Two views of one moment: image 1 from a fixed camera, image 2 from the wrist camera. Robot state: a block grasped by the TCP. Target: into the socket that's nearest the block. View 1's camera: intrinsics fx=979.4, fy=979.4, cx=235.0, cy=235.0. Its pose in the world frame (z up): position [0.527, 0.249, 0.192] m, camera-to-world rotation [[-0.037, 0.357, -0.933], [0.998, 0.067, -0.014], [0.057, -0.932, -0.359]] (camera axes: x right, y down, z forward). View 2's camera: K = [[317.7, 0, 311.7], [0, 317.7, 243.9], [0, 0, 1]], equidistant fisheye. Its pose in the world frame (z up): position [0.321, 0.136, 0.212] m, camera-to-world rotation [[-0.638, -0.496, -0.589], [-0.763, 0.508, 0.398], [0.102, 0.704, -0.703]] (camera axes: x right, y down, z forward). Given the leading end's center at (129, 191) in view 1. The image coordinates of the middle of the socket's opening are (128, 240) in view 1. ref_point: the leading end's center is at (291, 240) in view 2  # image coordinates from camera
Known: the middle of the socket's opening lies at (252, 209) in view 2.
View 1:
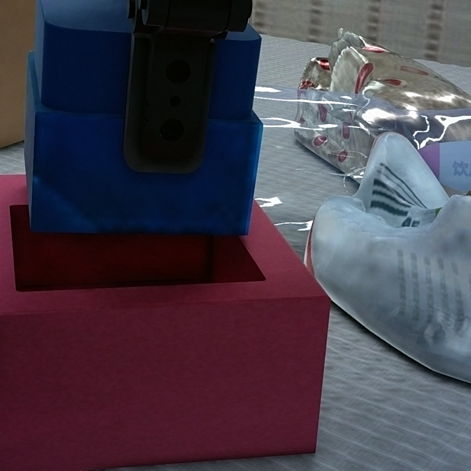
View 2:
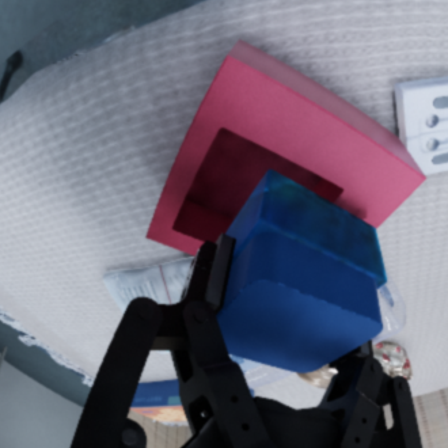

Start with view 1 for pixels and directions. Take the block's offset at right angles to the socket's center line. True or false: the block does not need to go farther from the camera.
True

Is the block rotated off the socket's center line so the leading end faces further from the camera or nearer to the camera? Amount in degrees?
4° further

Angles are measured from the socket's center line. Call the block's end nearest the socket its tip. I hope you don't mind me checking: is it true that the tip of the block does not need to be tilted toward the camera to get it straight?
No

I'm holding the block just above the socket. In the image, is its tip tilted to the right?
No

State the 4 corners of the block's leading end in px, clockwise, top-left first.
(23, 151), (207, 158), (249, 235), (30, 232)

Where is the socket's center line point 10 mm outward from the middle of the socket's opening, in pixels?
(129, 208)

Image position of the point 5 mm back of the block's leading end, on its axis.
(130, 176)

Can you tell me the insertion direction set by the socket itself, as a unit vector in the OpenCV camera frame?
[-0.06, 0.93, 0.36]

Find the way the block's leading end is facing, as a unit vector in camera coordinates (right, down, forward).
[-0.12, 0.90, 0.41]

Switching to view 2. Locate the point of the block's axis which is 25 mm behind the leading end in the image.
(290, 276)

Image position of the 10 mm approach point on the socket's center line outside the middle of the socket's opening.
(251, 222)

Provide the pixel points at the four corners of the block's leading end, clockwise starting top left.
(269, 167), (377, 228), (307, 290), (213, 251)

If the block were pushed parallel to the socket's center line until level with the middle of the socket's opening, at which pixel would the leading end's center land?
(290, 231)

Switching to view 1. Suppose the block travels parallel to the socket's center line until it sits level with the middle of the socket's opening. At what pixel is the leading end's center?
(129, 210)
